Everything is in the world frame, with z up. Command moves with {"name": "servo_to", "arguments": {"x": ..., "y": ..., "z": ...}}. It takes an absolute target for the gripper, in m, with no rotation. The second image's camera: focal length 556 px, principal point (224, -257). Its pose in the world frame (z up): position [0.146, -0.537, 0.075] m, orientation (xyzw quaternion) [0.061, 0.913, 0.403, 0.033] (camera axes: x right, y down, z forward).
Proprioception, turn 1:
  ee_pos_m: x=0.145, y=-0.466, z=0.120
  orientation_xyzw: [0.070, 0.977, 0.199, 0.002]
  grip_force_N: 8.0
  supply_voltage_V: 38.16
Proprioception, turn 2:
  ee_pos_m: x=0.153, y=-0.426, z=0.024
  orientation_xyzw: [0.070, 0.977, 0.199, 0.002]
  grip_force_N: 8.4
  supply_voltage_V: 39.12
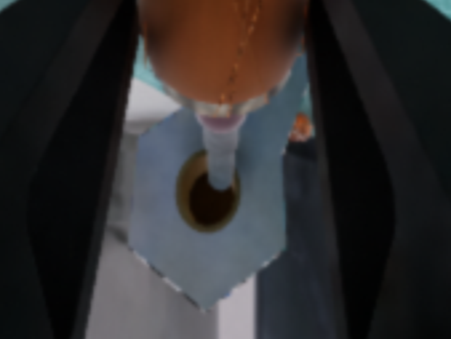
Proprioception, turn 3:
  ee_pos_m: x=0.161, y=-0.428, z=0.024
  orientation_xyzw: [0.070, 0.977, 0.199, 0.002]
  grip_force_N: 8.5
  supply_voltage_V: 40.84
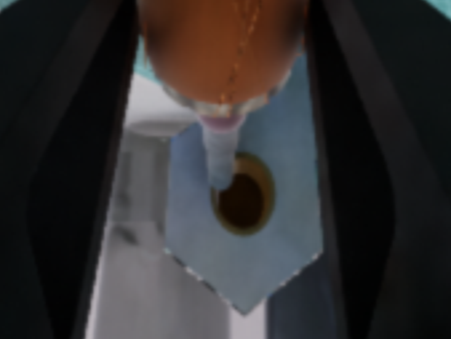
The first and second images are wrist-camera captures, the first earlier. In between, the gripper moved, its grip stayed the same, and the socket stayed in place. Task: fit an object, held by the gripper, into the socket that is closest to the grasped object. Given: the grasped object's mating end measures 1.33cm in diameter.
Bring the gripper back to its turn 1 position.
{"name": "servo_to", "arguments": {"x": 0.145, "y": -0.466, "z": 0.120}}
